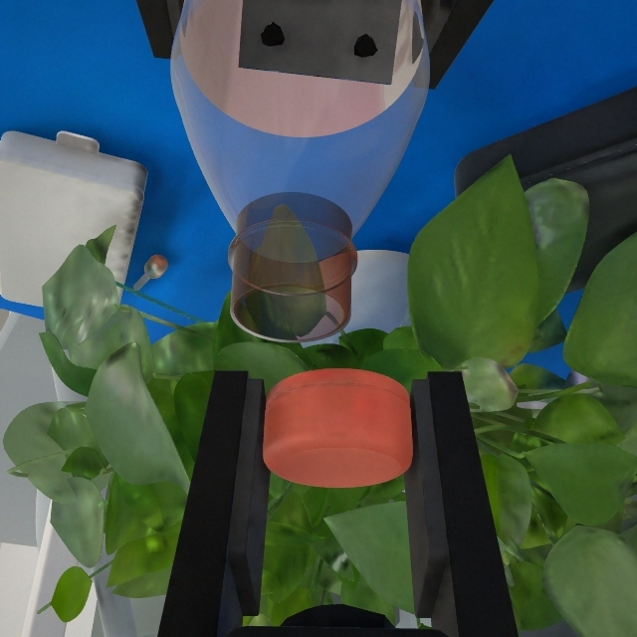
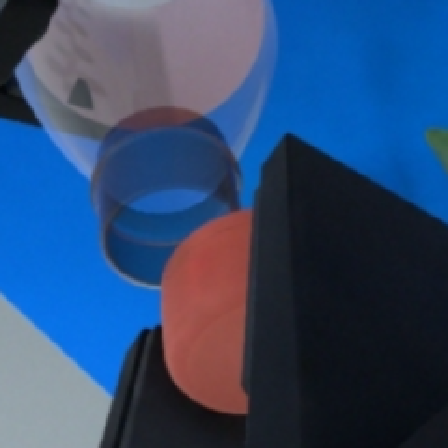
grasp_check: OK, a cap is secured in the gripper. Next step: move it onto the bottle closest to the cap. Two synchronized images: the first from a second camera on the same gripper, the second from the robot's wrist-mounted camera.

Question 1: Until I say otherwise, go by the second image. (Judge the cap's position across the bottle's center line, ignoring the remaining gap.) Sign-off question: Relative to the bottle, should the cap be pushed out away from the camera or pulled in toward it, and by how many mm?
Out away from the camera, 3.4 mm

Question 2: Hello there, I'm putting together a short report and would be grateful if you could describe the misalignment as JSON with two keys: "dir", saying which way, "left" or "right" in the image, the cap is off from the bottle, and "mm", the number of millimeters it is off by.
{"dir": "right", "mm": 12.1}

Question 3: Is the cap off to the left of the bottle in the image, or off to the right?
It's off to the right.

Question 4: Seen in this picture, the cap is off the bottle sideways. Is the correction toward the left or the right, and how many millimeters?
Toward the left, 12.1 mm
